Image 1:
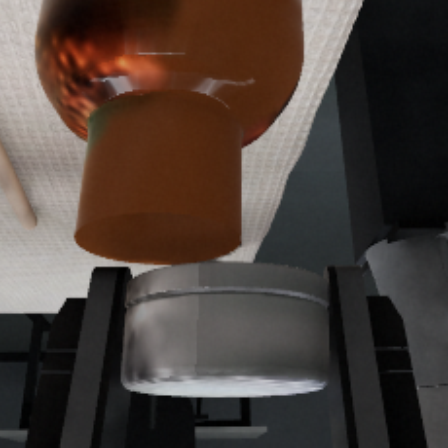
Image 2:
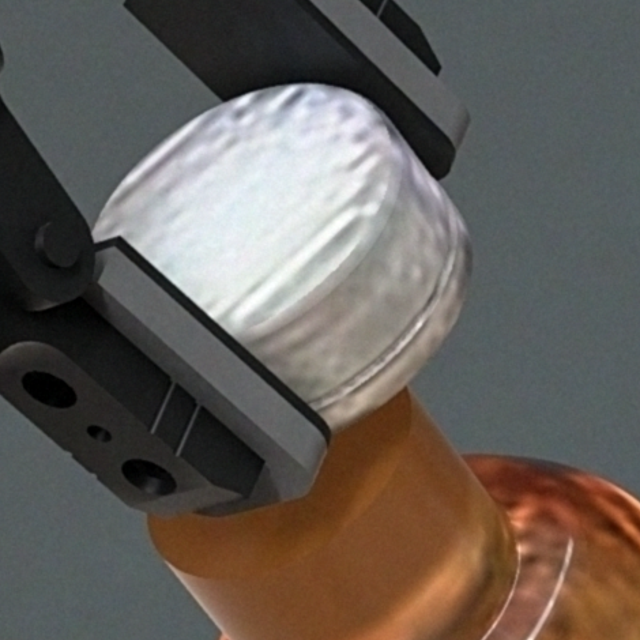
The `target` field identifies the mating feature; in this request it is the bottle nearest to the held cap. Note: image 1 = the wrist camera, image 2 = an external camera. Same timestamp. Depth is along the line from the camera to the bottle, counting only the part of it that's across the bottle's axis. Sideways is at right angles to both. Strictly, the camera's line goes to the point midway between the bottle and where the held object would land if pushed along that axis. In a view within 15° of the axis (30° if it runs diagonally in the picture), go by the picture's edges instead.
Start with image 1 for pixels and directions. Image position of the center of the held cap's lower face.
[227, 287]
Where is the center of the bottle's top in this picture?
[158, 241]
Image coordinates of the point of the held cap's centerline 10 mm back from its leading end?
[227, 338]
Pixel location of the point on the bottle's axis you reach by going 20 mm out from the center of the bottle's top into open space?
[154, 343]
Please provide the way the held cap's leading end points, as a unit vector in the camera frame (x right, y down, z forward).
[0.00, -0.88, 0.48]
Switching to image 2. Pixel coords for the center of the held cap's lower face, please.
[311, 316]
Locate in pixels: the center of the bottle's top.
[278, 461]
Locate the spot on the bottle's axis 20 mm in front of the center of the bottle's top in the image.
[193, 347]
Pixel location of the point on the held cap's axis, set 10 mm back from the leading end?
[271, 259]
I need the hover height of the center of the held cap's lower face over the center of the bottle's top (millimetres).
9 mm
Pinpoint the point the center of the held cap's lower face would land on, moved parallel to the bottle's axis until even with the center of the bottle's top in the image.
[347, 365]
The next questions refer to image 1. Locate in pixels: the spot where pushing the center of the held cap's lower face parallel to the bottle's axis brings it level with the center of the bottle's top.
[227, 245]
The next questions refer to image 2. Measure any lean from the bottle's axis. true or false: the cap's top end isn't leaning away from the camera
true
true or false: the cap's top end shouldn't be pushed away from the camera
false
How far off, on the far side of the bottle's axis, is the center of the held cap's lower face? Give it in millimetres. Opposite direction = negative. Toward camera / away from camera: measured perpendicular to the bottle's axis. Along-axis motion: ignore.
7
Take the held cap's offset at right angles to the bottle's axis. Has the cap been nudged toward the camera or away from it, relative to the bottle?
Away from it
